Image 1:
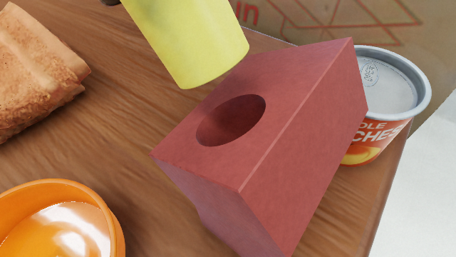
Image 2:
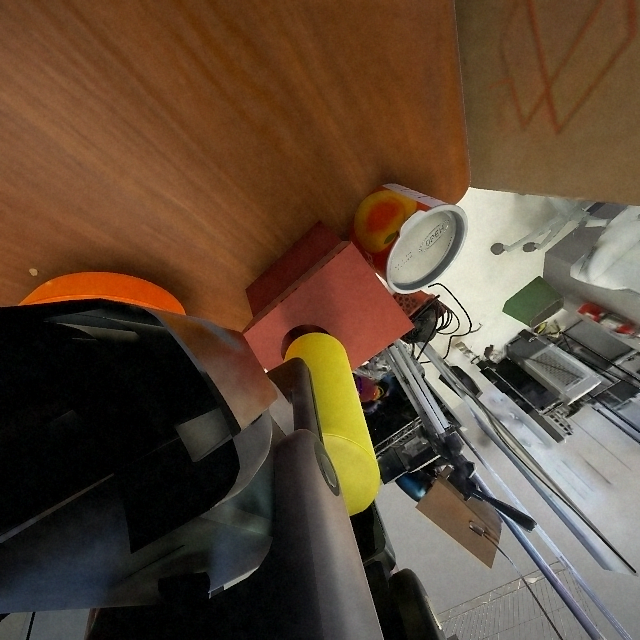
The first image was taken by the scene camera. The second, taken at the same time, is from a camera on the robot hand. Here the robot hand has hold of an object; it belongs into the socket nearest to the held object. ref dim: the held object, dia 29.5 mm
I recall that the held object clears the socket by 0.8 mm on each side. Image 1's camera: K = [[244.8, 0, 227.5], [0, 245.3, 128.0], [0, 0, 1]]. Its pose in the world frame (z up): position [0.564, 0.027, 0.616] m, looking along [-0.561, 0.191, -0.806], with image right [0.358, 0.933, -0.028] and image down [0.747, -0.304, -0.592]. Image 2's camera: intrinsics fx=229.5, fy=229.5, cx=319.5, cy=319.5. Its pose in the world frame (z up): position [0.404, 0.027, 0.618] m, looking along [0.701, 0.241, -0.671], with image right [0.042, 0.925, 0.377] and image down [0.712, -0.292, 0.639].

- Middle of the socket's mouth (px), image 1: (229,118)
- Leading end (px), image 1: (213,65)
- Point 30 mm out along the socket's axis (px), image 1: (188,51)
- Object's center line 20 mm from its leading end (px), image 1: (183,13)
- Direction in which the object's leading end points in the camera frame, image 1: [0.47, 0.74, 0.49]
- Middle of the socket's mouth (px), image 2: (308,350)
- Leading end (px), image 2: (316,361)
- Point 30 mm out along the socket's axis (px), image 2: (305,380)
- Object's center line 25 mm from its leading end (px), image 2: (316,393)
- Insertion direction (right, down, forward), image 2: [-0.02, -0.33, 0.94]
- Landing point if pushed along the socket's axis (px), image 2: (316,343)
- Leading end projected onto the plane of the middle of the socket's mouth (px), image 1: (237,108)

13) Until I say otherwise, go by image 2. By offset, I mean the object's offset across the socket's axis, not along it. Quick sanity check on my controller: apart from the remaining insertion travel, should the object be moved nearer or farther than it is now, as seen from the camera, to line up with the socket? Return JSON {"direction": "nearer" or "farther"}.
{"direction": "farther"}

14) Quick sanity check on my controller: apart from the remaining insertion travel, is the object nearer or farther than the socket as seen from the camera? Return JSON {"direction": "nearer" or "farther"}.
{"direction": "nearer"}

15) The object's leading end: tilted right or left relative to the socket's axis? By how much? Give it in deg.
Right, 0.1°
